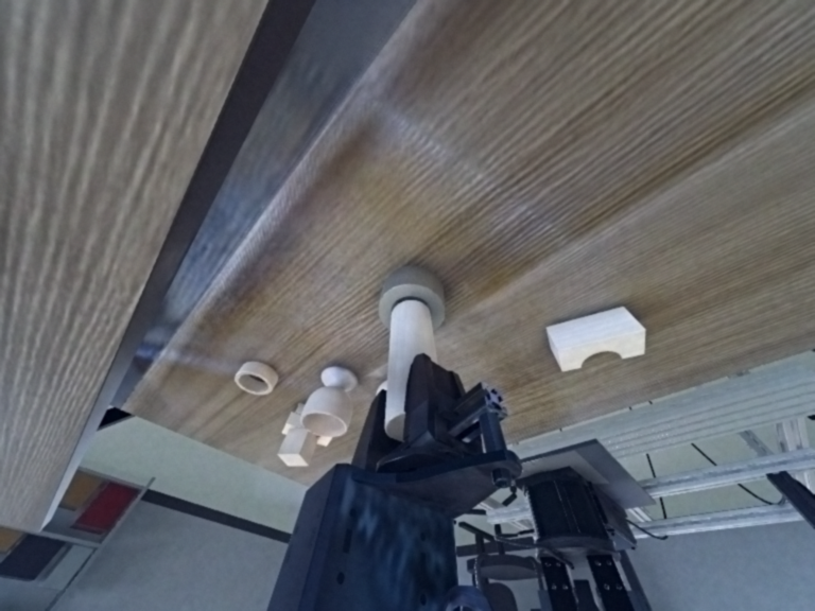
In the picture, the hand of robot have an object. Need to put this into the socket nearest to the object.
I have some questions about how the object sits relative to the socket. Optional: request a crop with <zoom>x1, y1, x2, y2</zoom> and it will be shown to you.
<zoom>340, 280, 470, 410</zoom>
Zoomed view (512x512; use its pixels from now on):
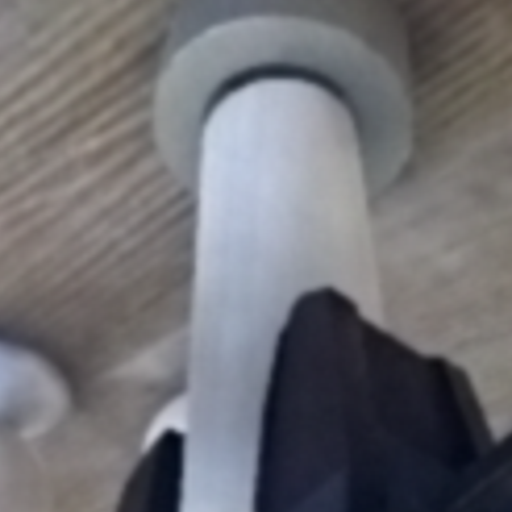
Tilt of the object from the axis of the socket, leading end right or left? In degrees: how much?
left, 5°
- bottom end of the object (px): [279, 142]
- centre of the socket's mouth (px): [280, 129]
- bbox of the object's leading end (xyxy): [203, 78, 355, 201]
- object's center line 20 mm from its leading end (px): [282, 208]
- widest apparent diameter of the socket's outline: 159 px
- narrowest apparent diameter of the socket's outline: 125 px
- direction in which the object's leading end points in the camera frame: [-0.02, -0.56, 0.83]
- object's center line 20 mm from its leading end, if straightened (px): [273, 211]
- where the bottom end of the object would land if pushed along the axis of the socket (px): [280, 129]
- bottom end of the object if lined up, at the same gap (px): [279, 142]
